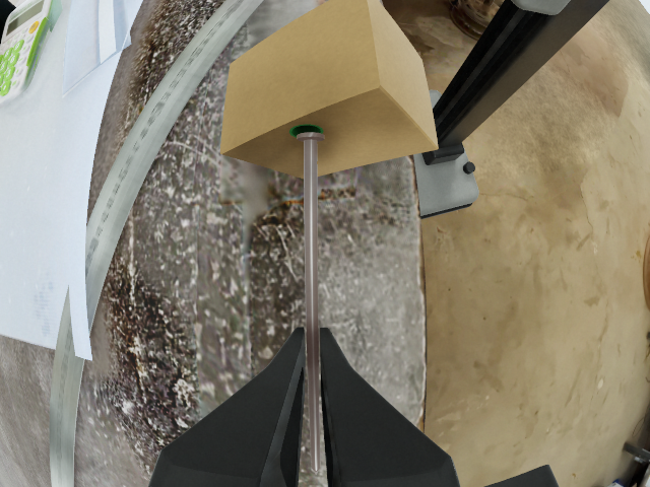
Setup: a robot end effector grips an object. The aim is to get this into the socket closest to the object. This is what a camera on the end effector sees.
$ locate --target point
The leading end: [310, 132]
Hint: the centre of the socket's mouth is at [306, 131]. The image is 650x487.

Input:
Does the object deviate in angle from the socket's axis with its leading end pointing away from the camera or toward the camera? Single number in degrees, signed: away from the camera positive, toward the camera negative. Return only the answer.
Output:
-13
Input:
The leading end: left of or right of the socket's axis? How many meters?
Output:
0.0015 m right
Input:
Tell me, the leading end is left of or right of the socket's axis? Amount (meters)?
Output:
0.0015 m right
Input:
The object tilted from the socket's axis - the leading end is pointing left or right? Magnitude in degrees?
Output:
1 degree right
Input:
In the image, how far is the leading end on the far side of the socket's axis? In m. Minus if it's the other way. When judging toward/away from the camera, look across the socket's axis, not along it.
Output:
-0.0019
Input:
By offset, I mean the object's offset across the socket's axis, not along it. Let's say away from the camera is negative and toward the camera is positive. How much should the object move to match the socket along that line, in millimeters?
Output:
-1.9 mm
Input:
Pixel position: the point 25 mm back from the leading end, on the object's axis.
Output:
[310, 203]
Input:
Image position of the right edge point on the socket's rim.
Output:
[321, 131]
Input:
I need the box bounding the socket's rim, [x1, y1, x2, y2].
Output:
[291, 125, 320, 137]
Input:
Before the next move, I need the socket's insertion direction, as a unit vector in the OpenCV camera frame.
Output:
[-0.03, -1.00, 0.08]
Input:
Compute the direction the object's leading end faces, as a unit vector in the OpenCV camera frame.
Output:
[0.00, -0.99, -0.14]
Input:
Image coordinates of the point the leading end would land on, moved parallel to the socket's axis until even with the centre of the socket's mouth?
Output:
[310, 129]
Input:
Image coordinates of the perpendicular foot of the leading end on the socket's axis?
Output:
[306, 134]
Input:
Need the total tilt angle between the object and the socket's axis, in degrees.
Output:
13
